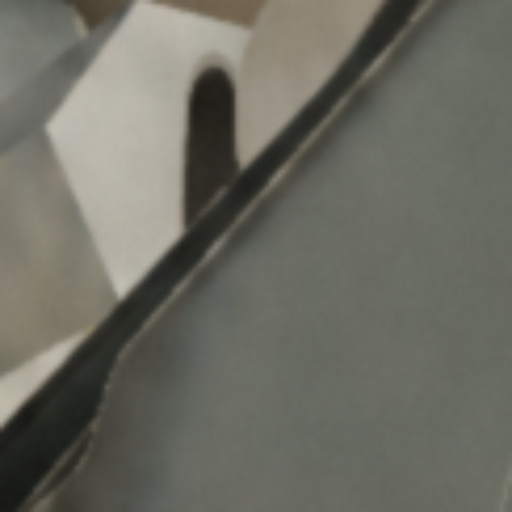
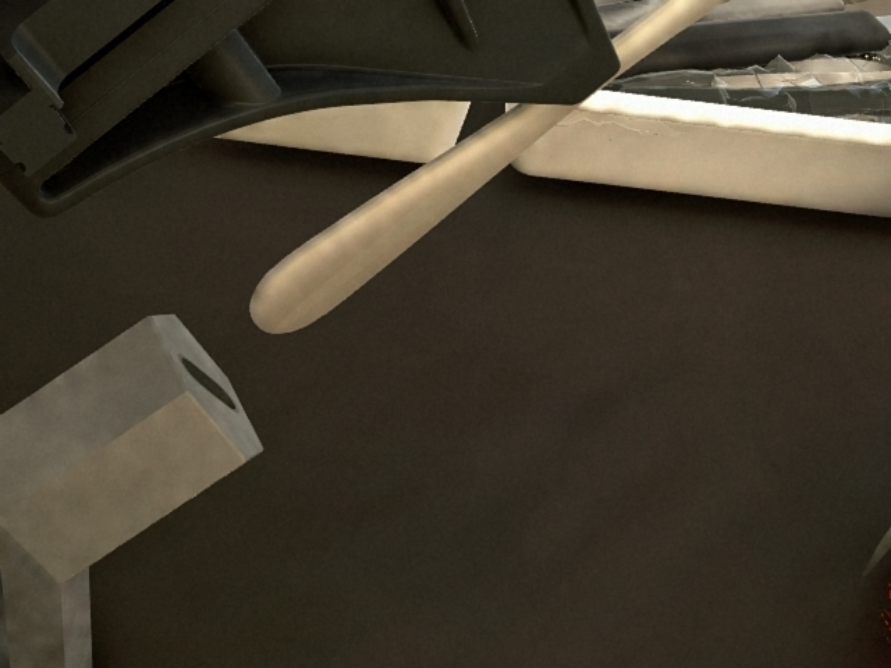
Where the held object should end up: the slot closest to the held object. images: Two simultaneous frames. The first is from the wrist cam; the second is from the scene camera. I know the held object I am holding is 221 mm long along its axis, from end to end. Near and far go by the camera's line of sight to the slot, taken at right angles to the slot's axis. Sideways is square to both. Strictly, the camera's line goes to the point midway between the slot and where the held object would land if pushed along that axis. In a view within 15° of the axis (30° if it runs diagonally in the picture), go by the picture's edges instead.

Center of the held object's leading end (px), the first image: (245, 130)
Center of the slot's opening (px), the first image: (212, 165)
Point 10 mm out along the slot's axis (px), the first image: (263, 132)
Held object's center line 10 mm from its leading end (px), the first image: (290, 83)
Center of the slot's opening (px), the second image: (209, 384)
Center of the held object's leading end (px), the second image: (255, 323)
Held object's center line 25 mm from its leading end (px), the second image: (358, 247)
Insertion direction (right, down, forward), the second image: [-0.83, 0.55, 0.07]
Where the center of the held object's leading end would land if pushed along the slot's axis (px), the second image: (195, 363)
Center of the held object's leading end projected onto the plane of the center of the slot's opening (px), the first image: (173, 176)

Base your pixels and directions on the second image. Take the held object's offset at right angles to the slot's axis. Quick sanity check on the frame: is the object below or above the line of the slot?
Above

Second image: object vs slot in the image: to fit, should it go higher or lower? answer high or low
low

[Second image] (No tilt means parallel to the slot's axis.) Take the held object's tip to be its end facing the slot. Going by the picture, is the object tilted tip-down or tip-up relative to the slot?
tip-down

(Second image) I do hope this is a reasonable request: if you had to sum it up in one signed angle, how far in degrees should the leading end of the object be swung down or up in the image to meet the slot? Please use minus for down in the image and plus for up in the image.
+3°

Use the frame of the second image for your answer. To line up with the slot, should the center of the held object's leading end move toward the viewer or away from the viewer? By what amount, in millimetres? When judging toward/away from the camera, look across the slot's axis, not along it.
Toward, 0.7 mm

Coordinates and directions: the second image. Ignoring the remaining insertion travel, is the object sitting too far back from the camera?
Yes.

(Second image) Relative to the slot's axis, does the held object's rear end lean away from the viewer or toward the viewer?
Away
